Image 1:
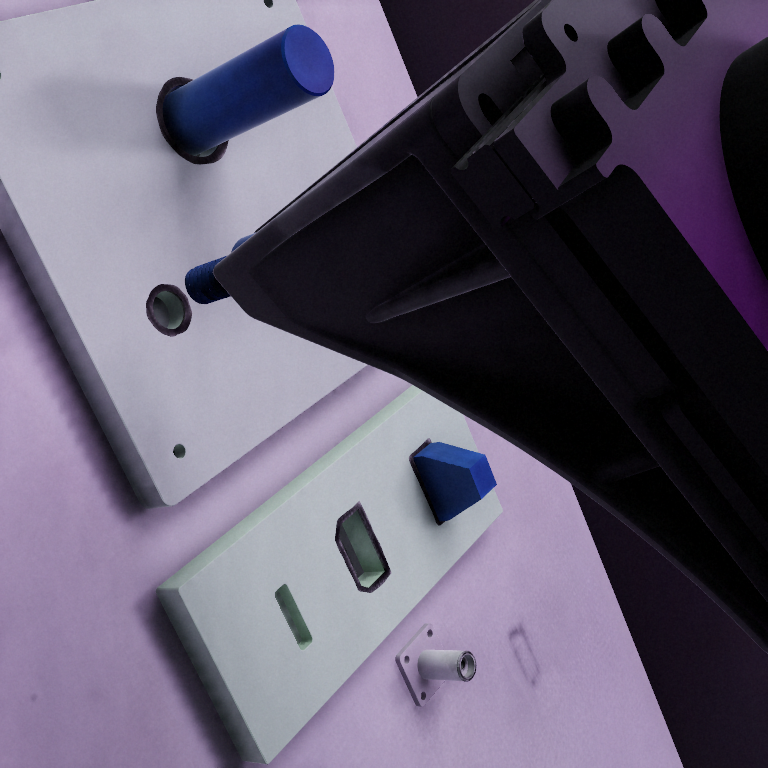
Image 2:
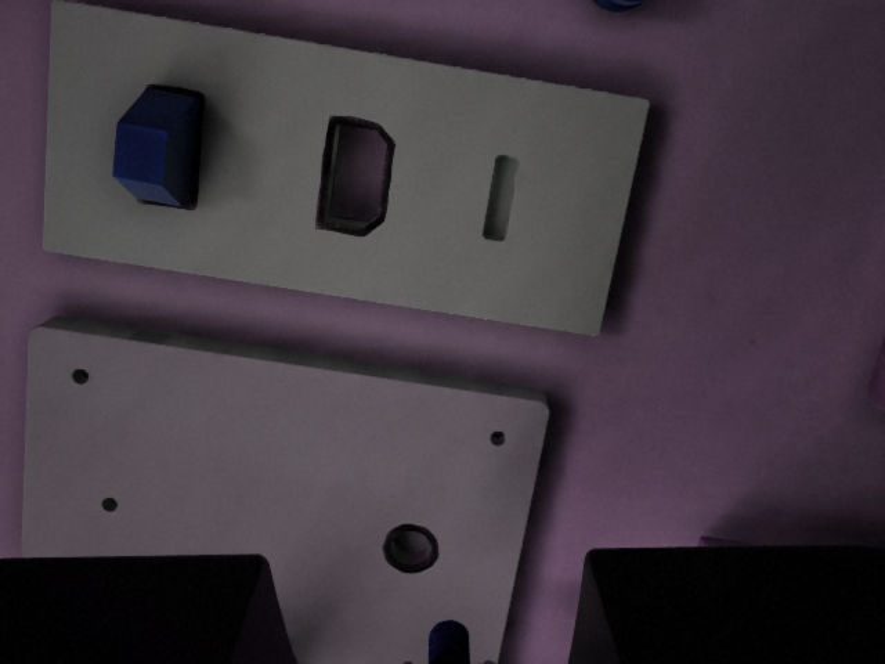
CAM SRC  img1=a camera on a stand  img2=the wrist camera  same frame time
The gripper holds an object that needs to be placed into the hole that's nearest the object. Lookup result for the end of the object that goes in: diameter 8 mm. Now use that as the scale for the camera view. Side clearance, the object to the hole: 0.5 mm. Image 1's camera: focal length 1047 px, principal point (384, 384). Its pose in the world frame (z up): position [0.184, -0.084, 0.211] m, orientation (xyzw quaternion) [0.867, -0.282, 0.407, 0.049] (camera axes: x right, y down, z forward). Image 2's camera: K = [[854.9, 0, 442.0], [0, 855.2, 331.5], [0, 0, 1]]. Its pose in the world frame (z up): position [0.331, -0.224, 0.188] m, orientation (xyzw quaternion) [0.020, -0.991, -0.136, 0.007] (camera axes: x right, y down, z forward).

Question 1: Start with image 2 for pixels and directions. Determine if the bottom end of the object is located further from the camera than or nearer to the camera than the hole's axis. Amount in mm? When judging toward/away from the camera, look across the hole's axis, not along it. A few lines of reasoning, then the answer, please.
Image 2: leading end at (449, 636), hole at (410, 549)
Image 1: leading end at (200, 285), hole at (169, 309)
Let g be the gap along the axis, d the offset away from image 2's camera, and s the offset to the right in image 2
s ≈ 8.4 mm
In image 2 it looks 16.5 mm out along the axis: 0.5 g + 0.87 d - 0.04 s = 16.5
In image 1 it looks 7.7 mm out along the axis: 0.62 g - 0.22 d - 0.75 s = 7.7
Solving: g = 24.5 mm, d = 5.3 mm
Answer: 5.3 mm further
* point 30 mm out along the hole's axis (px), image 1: (253, 282)
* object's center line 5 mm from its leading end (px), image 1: (215, 280)
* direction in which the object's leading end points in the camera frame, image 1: [-0.74, 0.15, 0.65]
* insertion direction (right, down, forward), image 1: [-0.73, 0.15, 0.66]
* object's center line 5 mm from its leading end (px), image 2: (449, 651)
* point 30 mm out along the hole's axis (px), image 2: (406, 629)
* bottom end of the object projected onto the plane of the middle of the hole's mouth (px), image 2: (447, 570)
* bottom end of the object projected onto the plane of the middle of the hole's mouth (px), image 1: (133, 308)
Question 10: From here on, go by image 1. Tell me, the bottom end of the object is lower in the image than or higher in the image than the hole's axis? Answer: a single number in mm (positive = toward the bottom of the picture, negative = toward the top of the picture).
-2.9
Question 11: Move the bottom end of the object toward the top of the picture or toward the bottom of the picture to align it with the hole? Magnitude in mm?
2.9 mm down
